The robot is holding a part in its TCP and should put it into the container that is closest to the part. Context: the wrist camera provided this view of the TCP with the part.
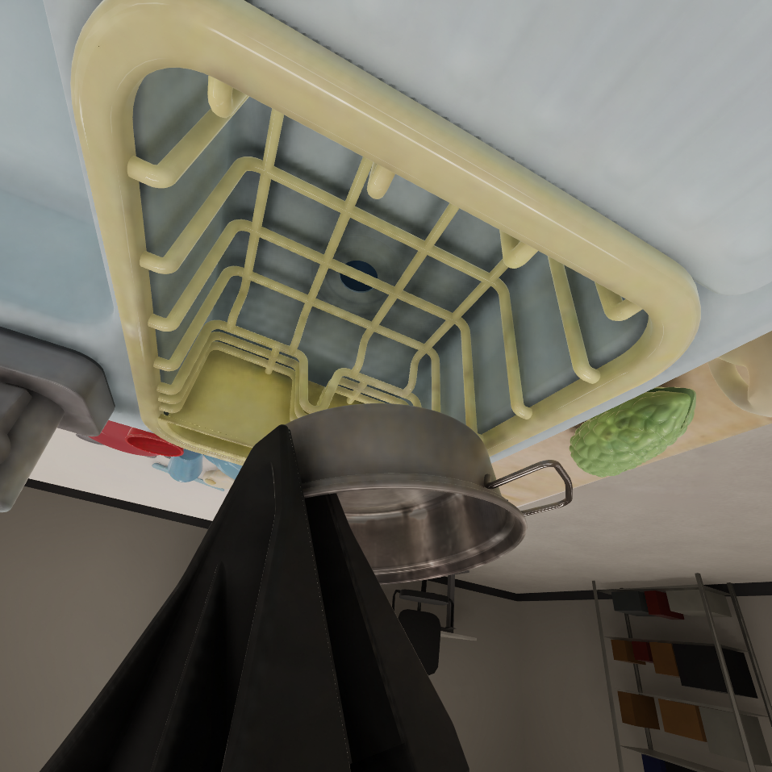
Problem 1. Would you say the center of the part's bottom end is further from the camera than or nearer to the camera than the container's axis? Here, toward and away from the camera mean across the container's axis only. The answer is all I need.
Further
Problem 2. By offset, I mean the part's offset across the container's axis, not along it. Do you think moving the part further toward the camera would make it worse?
No
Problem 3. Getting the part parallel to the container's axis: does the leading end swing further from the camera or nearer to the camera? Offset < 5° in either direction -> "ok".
Nearer
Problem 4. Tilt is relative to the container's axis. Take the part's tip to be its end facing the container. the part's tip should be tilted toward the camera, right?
yes
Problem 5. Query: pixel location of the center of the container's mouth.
(325,406)
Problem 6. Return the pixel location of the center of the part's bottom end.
(368,470)
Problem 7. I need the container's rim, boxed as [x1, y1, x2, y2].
[99, 7, 695, 502]
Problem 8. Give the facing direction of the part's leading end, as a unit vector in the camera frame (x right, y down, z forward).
[-0.04, -0.80, 0.60]
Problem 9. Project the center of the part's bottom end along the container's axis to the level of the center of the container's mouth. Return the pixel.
(373,435)
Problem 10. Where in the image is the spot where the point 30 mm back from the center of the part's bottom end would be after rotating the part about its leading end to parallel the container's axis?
(356,549)
